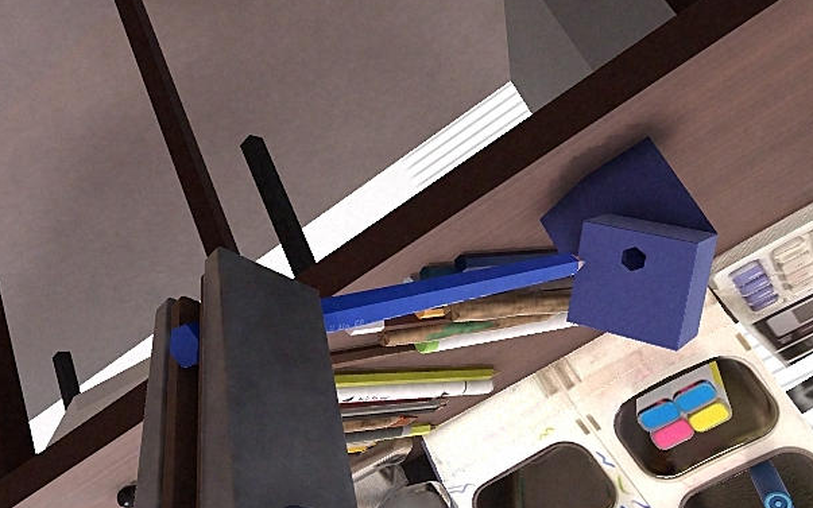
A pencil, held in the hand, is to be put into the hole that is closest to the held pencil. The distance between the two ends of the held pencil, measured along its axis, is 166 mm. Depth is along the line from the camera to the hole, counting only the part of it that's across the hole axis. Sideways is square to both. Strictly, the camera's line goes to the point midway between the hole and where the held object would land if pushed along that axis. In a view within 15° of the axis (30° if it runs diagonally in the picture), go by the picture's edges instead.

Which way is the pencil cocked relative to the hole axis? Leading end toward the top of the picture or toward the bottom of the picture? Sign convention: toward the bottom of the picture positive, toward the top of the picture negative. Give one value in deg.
3
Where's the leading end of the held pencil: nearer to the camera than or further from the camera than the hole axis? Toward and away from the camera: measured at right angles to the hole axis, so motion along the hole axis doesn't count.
Further
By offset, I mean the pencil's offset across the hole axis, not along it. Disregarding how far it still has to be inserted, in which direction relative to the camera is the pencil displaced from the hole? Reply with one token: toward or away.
away
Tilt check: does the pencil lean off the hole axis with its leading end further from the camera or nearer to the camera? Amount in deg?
Nearer, 1°
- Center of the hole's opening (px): (633, 258)
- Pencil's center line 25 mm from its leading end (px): (549, 268)
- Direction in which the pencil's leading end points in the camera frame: [0.65, -0.07, 0.76]
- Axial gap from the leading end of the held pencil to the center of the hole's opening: 31.4 mm
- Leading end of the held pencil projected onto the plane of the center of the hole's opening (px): (616, 248)
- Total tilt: 3°
